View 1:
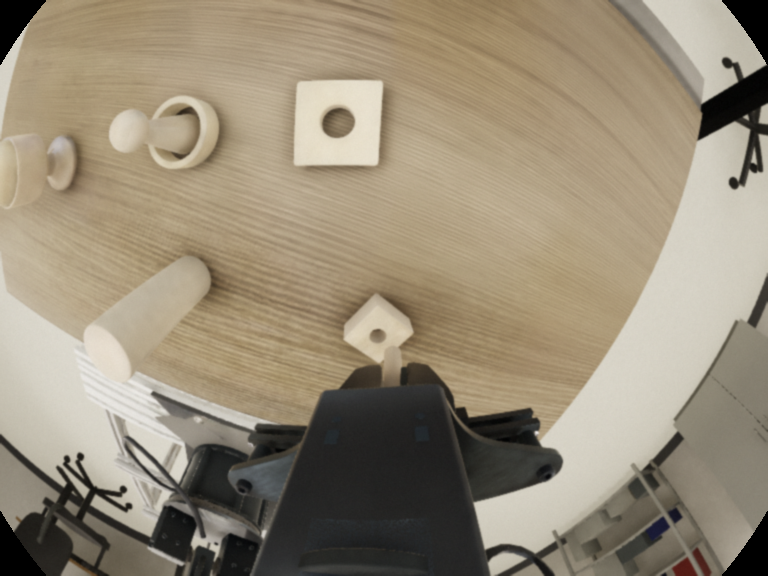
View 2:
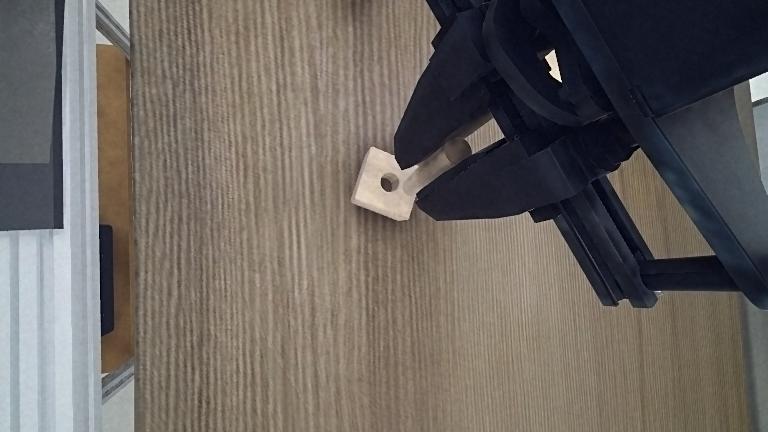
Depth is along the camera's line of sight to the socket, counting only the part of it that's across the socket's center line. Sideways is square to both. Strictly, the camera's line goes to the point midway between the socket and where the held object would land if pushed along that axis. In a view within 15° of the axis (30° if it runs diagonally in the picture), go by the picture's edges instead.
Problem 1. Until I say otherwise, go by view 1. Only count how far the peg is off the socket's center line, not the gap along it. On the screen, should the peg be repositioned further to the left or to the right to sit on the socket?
It should be repositioned further to the left.
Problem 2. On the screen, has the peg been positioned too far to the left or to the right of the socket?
It has been positioned too far to the right.
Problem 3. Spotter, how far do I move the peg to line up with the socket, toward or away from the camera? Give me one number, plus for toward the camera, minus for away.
-1 mm
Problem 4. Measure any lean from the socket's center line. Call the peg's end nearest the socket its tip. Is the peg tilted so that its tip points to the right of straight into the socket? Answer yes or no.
yes
